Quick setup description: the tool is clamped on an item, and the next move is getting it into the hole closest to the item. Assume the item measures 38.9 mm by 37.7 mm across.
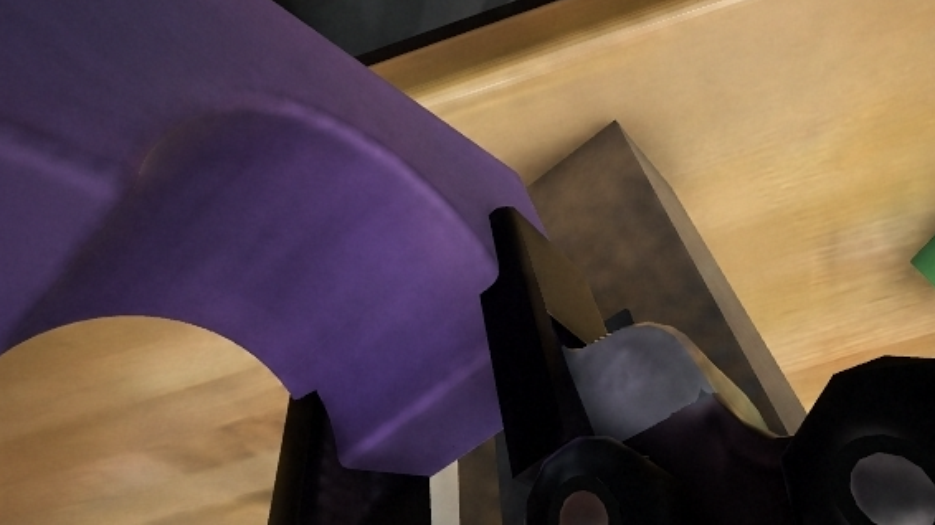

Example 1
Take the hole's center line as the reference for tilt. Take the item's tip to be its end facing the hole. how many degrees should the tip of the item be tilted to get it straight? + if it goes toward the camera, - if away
+11°
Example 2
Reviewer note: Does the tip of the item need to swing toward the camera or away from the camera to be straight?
The tip needs to swing 11° toward the camera.
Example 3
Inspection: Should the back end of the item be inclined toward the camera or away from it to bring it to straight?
The back end should be inclined 11° away from the camera.
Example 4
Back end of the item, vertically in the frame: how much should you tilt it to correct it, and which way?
11°, up
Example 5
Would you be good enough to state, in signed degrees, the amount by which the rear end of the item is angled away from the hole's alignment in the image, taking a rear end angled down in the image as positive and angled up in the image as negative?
+11°
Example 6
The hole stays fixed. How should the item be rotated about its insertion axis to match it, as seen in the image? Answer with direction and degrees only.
clockwise 2 degrees
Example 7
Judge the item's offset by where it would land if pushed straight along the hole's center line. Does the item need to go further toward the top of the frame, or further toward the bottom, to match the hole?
Further toward the bottom
